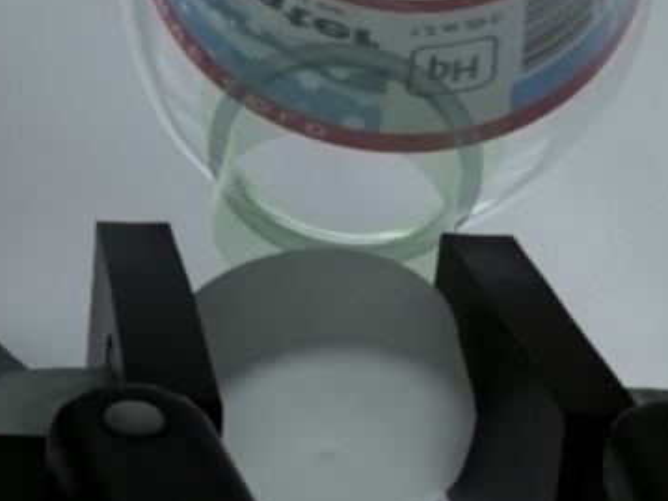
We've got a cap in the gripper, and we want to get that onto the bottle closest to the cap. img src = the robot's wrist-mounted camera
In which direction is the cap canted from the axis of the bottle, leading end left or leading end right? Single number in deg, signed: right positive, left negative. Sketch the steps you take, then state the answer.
Leading end at (307, 355)
10 mm back along its center line: (322, 441)
If it were straight, that would be at (291, 433)
The difference has a component of 32.4 px right
At about 11.61 px/mm, that's 32.4 / 11.61 = 2.8 mm
Its rear end leans asin(2.8 / 10) = 16° that way, so its leading end points left
Final answer: -16

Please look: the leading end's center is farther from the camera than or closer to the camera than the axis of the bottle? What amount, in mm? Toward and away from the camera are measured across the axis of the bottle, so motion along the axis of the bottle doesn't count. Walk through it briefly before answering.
Leading end at (307, 355), bottle at (342, 163)
Gap along the axis ≈ 26.6 mm
Pushed straight on, it lands at (341, 181)
Its miss has a component of 17.0 px farther from the camera
Scale that way ≈ 7.61 px/mm
Offset = 17.0 / 7.61 = 2.2 mm
Final answer: farther, 2.2 mm

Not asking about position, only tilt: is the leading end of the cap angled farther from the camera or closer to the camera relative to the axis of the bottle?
closer
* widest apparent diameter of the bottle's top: 278 px
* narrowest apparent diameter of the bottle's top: 213 px
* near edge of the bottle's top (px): (364, 51)
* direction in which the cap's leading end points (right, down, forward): [-0.02, -0.60, 0.80]
